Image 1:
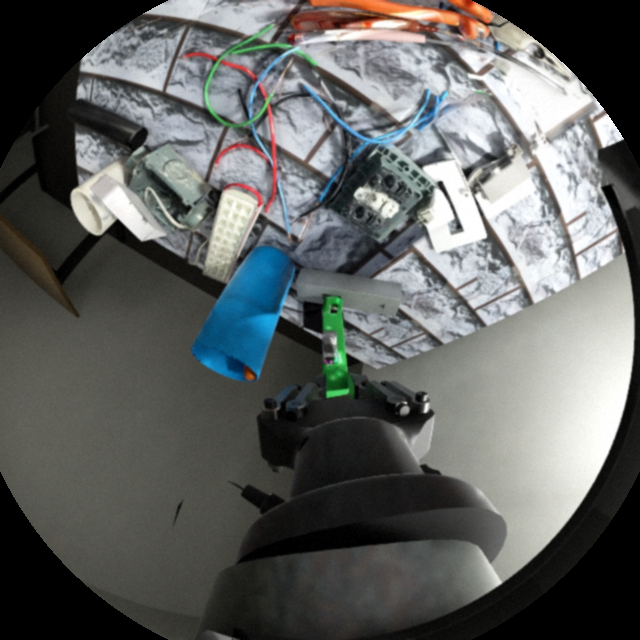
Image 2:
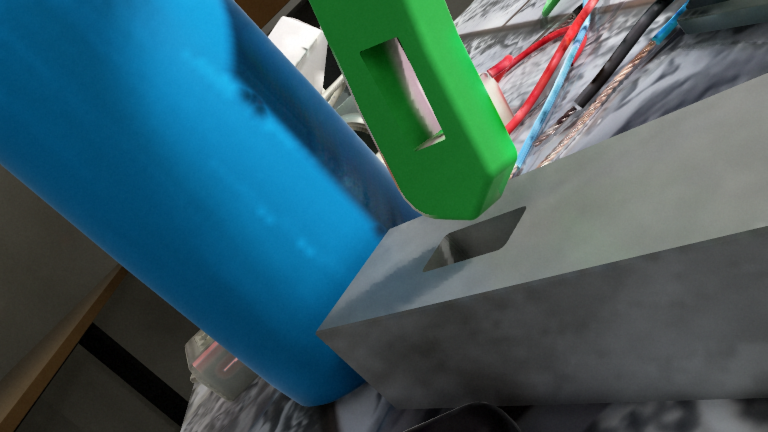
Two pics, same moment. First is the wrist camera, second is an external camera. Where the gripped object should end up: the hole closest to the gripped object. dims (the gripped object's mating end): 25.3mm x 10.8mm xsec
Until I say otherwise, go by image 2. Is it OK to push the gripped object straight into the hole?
Not yet. Swing the gripped object's back end 18° to the left, pivoting on its leading end. Move the gripped object 4.0 mm to the left. Then guide it straight in.

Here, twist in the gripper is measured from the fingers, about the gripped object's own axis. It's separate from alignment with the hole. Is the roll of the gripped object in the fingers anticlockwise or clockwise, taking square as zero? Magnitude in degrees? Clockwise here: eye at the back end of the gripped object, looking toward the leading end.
Clockwise, 1°
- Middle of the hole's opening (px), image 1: (331, 297)
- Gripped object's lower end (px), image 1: (332, 299)
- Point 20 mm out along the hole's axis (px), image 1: (328, 308)
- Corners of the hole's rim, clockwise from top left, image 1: (321, 293), (341, 296), (340, 302), (321, 298)
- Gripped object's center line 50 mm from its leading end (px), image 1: (332, 323)
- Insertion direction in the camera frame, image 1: [0.22, -0.80, 0.56]
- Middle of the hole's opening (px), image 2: (471, 240)
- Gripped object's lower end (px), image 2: (471, 212)
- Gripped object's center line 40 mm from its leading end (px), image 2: (387, 24)
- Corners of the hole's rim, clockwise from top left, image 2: (445, 234), (529, 204), (503, 248), (420, 273)
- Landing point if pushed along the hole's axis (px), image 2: (486, 227)
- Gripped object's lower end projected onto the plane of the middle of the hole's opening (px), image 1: (333, 296)

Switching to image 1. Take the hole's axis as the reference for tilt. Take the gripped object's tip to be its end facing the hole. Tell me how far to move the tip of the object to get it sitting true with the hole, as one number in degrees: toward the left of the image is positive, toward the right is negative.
-8°

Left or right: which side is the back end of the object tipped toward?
Right

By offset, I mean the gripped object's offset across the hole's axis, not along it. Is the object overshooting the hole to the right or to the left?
right

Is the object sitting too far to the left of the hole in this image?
No
